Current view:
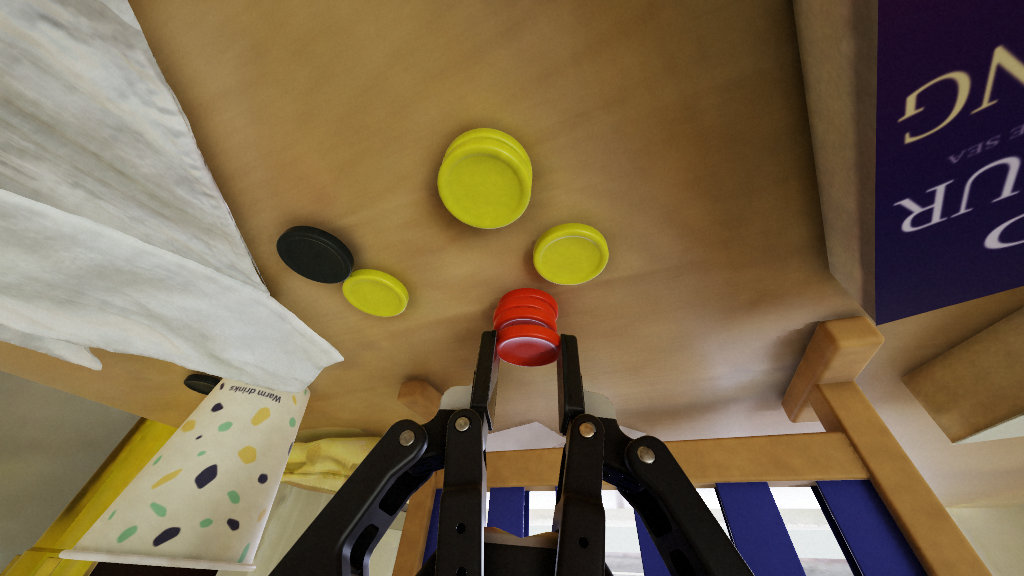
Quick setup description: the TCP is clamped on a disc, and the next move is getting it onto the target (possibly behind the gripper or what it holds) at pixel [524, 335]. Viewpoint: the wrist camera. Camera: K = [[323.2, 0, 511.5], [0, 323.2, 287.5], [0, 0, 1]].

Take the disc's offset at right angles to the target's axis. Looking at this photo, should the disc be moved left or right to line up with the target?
It should be moved left.
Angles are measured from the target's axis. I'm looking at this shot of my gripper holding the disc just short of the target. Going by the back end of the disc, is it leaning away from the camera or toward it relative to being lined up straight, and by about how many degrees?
Away from the camera, 4°
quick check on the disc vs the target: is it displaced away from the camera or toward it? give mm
toward the camera, 5.1 mm
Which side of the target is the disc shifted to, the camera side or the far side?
The camera side, 5.1 mm.
